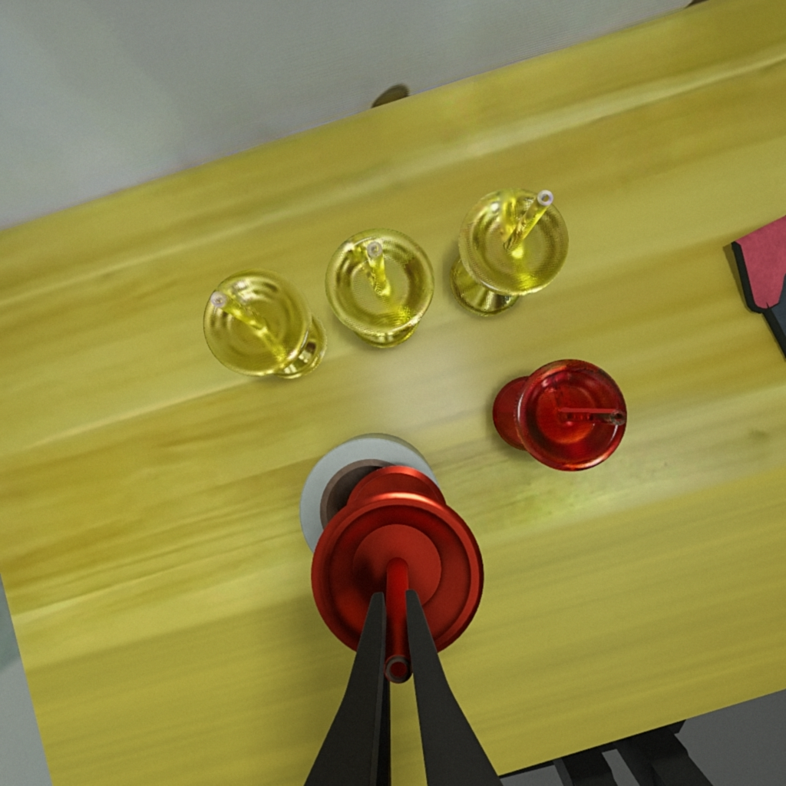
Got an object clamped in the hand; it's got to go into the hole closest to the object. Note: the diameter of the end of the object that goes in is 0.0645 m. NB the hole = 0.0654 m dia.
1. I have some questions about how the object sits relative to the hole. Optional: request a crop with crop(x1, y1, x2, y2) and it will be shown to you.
crop(230, 400, 600, 770)
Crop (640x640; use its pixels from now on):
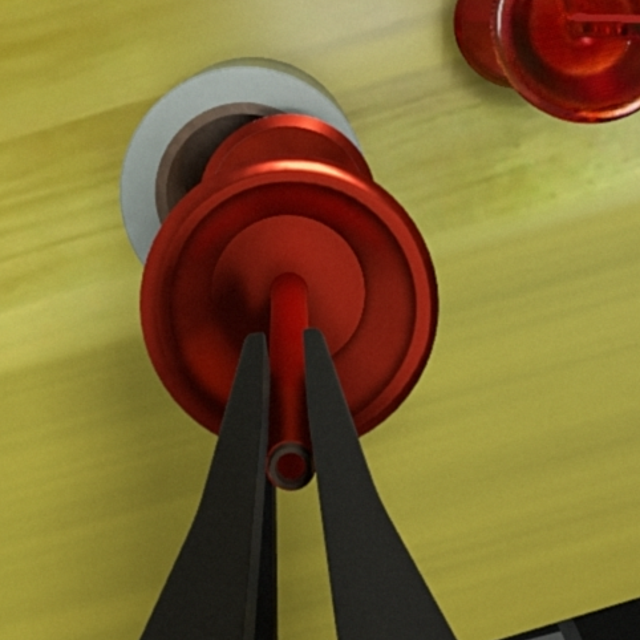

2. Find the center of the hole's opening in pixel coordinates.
(243, 192)

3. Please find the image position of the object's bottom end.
(287, 202)

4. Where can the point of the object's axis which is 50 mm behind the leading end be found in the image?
(288, 260)

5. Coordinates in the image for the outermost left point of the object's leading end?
(200, 189)

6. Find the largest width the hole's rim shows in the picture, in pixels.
158 px

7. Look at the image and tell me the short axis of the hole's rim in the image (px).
155 px

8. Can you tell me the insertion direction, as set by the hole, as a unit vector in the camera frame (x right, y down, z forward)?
[0.02, 0.03, 1.00]

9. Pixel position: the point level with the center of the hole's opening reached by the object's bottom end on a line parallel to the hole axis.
(288, 176)

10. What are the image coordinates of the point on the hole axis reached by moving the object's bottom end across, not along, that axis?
(236, 219)

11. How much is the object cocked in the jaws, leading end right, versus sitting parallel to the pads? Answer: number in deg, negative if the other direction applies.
0

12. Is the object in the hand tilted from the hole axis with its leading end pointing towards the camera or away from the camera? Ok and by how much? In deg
towards, 1 degree

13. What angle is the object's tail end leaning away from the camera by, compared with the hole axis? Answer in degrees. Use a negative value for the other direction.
1

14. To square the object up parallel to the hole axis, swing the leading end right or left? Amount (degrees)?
right, 1 degree

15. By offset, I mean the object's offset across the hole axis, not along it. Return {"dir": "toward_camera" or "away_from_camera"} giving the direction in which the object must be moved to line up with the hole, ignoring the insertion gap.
{"dir": "away_from_camera"}
